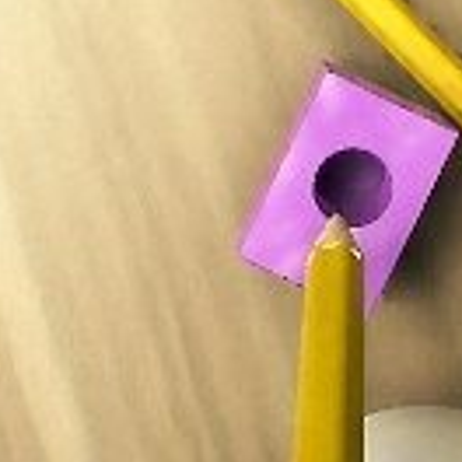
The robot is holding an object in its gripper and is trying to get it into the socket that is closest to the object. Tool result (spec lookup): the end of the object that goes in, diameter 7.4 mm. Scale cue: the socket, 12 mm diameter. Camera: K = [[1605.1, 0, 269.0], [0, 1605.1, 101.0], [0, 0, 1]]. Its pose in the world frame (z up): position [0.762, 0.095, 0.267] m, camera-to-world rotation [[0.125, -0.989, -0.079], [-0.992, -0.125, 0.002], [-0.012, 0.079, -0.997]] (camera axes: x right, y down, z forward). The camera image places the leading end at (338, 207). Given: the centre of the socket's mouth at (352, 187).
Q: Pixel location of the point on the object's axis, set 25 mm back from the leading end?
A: (334, 299)

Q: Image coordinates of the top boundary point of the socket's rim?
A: (353, 147)

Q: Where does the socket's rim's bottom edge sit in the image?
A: (352, 228)

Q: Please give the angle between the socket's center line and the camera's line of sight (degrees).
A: 7.9

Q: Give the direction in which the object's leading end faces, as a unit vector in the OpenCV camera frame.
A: [0.06, -0.39, 0.92]

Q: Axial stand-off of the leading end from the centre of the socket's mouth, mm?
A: Unclear when looking along the axis: probably 17 to 42 mm. A side view would help.

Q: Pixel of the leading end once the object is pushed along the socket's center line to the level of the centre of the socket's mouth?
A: (334, 188)

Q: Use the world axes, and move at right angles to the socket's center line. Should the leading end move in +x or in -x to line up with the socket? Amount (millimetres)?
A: 0 mm

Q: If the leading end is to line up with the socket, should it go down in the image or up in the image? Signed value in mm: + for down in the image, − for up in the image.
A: 0

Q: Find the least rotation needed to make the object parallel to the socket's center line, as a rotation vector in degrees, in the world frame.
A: [0, 19, 0]

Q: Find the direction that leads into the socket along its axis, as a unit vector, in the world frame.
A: [0.00, 0.00, -1.00]

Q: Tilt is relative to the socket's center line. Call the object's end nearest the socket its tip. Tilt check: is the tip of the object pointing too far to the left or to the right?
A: right

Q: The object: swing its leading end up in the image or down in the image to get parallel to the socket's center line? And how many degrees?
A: 18.4° down

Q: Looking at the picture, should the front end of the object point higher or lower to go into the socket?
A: lower
